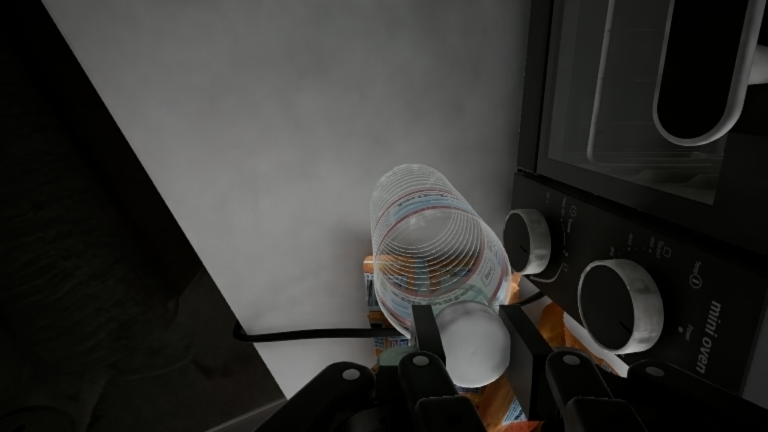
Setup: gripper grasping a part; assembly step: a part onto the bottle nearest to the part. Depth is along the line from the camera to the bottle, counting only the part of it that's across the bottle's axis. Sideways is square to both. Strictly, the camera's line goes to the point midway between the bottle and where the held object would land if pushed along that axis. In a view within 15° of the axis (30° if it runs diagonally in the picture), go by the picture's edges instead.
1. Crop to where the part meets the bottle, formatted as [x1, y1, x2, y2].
[410, 270, 540, 400]
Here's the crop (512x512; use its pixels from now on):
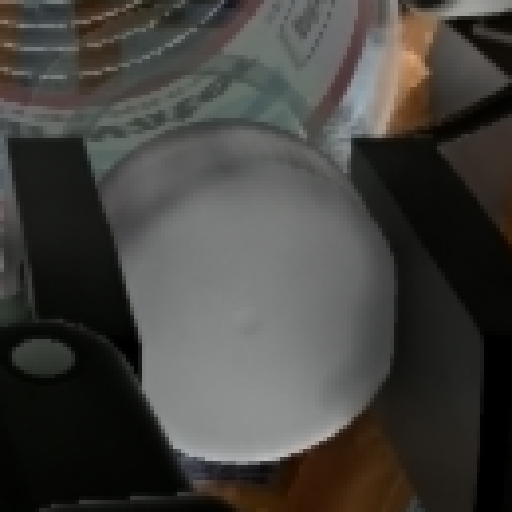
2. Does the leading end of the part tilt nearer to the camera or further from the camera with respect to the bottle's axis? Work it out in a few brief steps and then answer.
If it were straight, the part would be seen about 34° from end-on
It's seen about 28° from end-on
Its tail end leans 34 - 28 = 6° nearer to the camera, so its leading end points further from the camera
Answer: further
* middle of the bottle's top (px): (193, 190)
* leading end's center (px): (221, 263)
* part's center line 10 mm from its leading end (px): (245, 316)
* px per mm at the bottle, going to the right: 10.4
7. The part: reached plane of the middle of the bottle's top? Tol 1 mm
no
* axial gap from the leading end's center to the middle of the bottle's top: 13.1 mm
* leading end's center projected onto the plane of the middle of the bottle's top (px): (191, 190)
